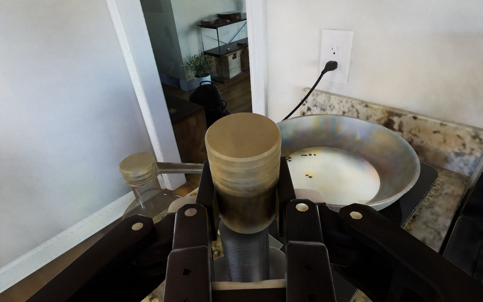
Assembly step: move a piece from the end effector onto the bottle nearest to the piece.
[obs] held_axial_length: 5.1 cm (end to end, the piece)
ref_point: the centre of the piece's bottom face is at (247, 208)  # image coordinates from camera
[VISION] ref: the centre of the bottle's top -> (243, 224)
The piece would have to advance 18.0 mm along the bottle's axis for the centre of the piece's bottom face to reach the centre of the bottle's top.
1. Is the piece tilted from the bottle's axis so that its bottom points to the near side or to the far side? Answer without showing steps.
far side

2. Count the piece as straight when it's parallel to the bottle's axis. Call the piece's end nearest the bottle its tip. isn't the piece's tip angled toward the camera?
no

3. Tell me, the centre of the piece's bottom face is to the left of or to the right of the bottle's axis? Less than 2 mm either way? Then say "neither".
right

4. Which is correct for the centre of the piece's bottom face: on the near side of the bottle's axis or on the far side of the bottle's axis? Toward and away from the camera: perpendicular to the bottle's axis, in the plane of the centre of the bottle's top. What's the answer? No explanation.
near side

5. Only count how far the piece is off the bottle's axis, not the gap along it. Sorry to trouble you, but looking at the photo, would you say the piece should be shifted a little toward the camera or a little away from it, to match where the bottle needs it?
away

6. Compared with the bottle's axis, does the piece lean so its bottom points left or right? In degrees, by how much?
left, 0.9 deg
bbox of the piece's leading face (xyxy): [219, 186, 276, 234]
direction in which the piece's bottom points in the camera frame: [0.05, 0.74, 0.67]
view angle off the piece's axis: 35.7 deg
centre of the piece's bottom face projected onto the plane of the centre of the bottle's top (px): (249, 230)
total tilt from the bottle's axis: 7.9 deg
